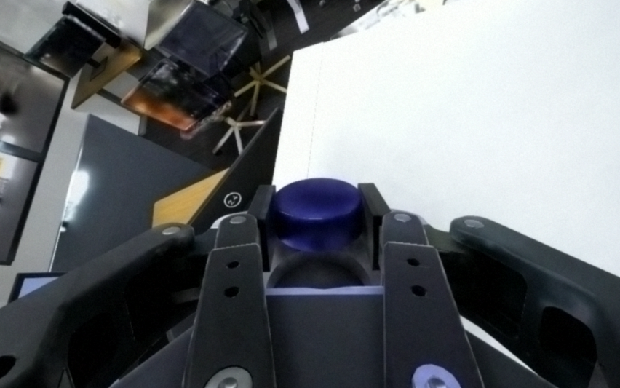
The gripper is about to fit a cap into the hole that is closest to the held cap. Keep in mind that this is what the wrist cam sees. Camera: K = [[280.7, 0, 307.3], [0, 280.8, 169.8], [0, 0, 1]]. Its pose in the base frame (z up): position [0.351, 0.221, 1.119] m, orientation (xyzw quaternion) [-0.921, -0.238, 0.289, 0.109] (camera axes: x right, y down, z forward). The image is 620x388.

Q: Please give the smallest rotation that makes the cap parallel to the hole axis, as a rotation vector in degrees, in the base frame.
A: [9, 6, -5]
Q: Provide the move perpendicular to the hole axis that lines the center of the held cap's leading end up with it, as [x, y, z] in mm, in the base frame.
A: [19.5, -16.3, 13.6]
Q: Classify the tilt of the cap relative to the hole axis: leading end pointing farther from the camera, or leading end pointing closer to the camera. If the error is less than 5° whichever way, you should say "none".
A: closer
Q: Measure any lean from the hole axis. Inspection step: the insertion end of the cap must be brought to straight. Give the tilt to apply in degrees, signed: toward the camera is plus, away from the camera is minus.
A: -12°
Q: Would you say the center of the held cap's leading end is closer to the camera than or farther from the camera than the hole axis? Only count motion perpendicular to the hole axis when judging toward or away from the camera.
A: farther
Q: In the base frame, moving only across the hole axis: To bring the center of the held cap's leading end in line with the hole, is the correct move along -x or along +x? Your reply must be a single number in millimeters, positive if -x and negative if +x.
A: -19.5
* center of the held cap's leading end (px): [318, 225]
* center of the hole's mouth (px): [318, 289]
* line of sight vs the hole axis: 31°
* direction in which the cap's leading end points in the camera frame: [0.04, 0.92, 0.40]
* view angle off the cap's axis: 55°
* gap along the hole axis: 6.1 mm
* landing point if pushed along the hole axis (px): [318, 233]
